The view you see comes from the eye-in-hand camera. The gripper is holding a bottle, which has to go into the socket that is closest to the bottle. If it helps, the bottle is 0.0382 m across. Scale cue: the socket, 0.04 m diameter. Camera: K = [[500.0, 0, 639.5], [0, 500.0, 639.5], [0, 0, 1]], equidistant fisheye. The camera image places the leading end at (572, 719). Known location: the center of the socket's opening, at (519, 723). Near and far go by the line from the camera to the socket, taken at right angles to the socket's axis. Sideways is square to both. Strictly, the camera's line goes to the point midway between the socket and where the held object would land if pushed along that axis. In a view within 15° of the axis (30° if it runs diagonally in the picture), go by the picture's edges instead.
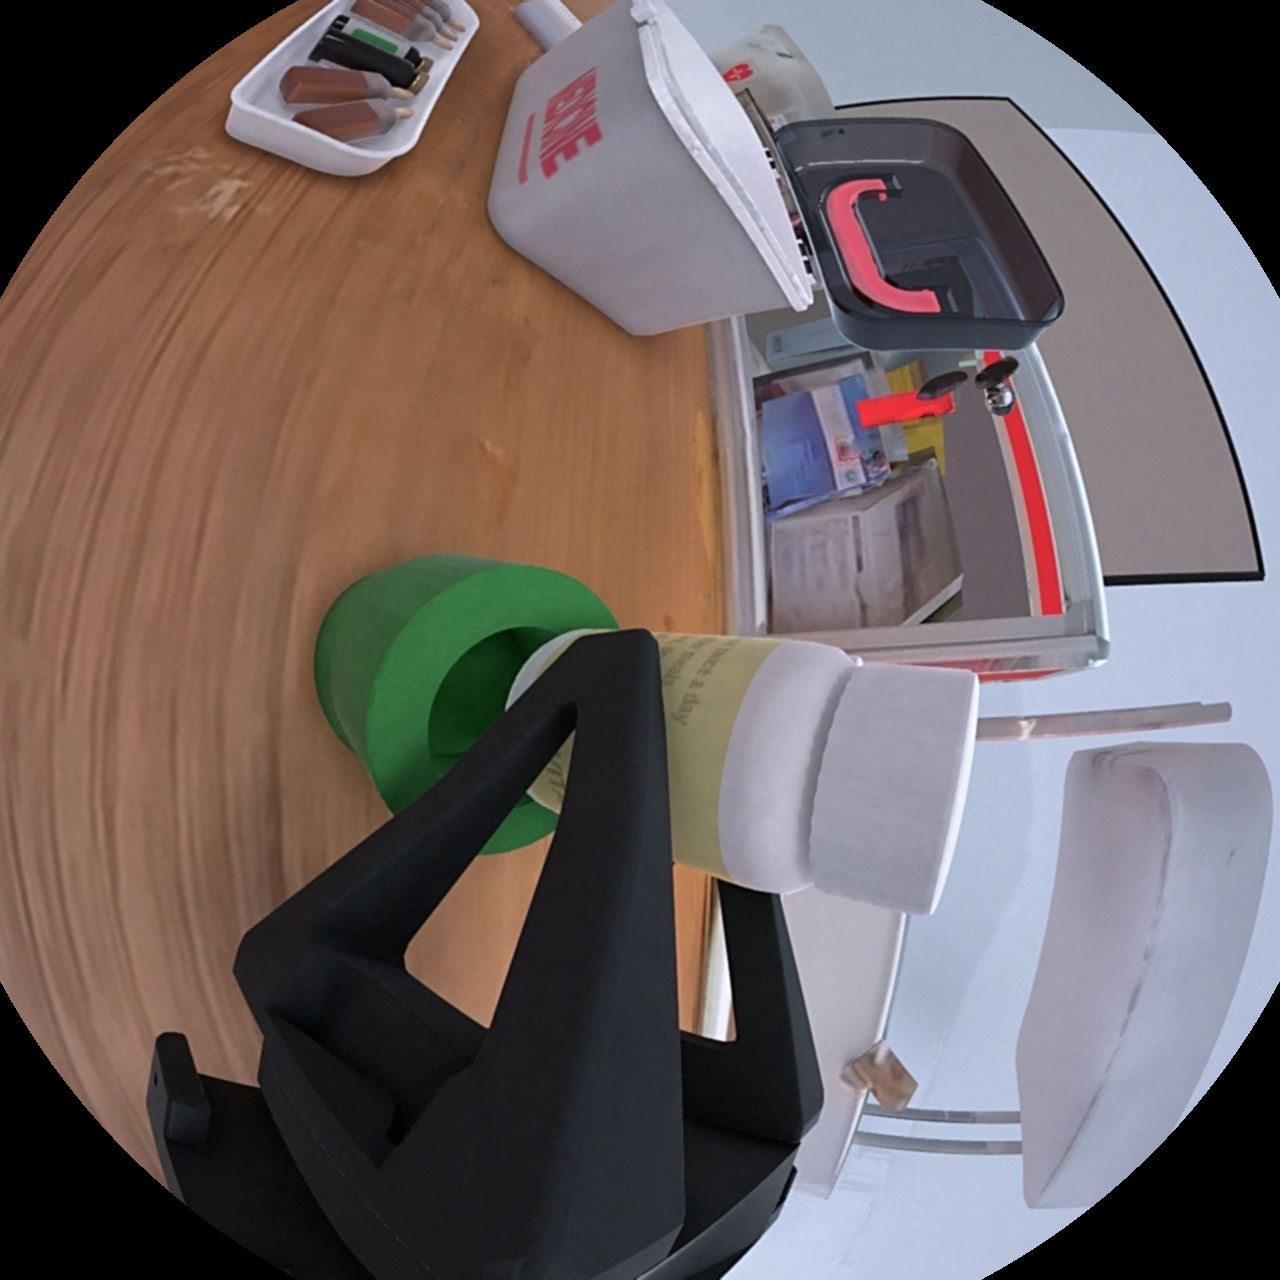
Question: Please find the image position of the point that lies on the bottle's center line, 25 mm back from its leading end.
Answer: (666, 741)
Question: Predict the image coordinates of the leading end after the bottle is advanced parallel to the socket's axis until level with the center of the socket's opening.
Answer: (560, 713)
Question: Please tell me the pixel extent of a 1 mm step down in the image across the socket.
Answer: 4.9
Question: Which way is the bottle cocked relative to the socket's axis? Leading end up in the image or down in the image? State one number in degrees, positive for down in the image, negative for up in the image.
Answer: 10
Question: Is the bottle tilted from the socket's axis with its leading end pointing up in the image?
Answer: No
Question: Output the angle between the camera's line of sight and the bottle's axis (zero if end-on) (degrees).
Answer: 43
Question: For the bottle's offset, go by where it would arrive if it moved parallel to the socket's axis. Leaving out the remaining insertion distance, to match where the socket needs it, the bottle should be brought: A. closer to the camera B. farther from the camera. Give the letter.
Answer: A
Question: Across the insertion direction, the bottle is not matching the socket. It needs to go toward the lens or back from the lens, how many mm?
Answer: Toward the lens, 8.2 mm.
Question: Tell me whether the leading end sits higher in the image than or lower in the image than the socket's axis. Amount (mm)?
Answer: 6.4 mm higher
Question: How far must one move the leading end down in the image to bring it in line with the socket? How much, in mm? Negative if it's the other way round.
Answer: 6.4
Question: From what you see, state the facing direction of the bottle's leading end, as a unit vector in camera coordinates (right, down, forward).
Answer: [-0.75, -0.05, 0.66]
